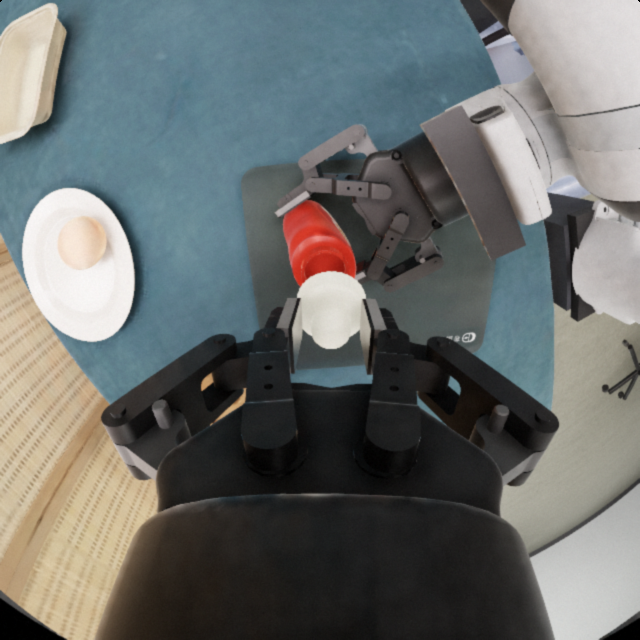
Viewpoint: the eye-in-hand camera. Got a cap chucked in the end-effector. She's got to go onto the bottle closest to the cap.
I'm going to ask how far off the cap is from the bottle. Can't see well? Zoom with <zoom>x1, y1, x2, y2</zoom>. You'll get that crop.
<zoom>250, 220, 390, 360</zoom>
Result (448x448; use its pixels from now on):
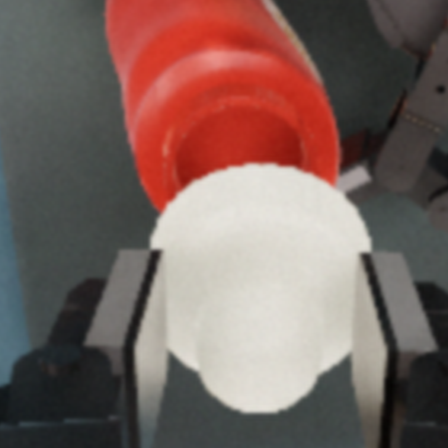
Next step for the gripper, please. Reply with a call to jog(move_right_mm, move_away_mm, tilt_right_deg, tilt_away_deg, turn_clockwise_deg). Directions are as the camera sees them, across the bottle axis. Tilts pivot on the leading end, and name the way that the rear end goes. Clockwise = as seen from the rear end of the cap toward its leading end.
jog(-0.1, -9.4, 7, -12, 0)
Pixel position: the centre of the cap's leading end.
[260, 259]
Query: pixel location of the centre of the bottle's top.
[241, 172]
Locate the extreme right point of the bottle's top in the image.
[319, 156]
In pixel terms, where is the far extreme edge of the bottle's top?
[256, 243]
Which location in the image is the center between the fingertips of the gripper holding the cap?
[260, 322]
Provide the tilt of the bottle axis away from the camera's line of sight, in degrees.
17
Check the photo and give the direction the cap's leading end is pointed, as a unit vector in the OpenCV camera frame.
[0.04, -0.63, 0.78]
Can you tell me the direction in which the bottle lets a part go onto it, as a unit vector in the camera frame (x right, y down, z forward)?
[-0.05, -0.43, 0.90]
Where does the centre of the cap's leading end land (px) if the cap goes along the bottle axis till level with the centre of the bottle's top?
[251, 217]
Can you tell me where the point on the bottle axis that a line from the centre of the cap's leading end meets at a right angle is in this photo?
[249, 209]
